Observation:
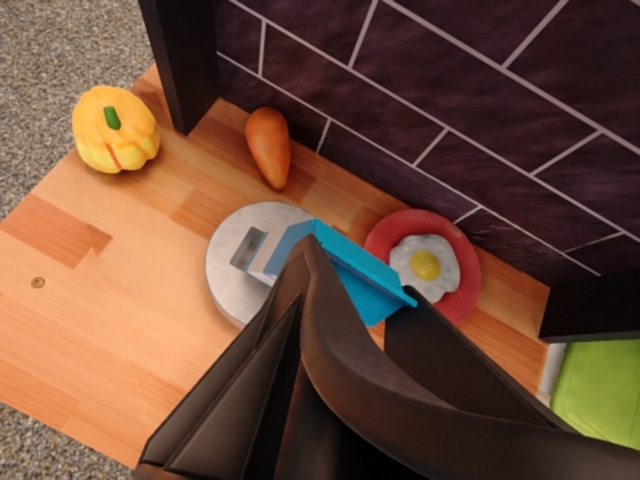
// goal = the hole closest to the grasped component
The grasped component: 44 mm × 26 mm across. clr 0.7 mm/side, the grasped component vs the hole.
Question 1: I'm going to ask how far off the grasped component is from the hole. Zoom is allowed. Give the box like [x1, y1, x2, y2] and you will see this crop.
[170, 90, 430, 350]
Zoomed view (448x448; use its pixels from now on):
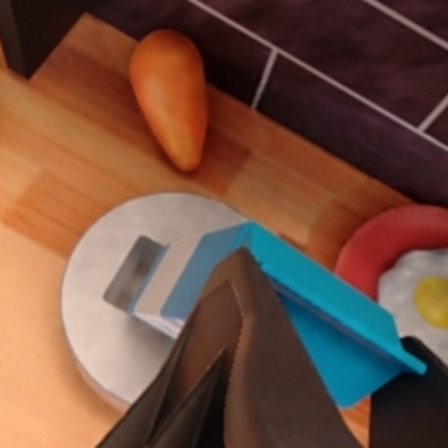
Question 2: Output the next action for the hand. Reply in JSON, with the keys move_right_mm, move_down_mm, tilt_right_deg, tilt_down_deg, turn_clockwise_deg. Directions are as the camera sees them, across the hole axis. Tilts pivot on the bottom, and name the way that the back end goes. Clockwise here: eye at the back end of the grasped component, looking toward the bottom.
{"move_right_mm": -7.0, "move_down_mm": -6.3, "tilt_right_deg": -11, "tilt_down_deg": -13, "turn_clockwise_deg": 1}
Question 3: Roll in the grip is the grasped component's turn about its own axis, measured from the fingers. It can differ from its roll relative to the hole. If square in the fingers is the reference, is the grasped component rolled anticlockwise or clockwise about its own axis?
clockwise
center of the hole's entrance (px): [178, 296]
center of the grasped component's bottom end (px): [201, 309]
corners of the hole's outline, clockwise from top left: [140, 233], [253, 294], [218, 362], [100, 299]
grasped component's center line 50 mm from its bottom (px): [260, 314]
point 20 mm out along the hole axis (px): [184, 281]
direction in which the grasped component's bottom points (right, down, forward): [-0.39, 0.05, 0.92]
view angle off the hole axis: 15 deg
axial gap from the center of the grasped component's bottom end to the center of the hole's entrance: 0.85 cm
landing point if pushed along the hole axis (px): [198, 315]
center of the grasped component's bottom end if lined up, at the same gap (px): [181, 290]
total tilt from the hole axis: 18 deg
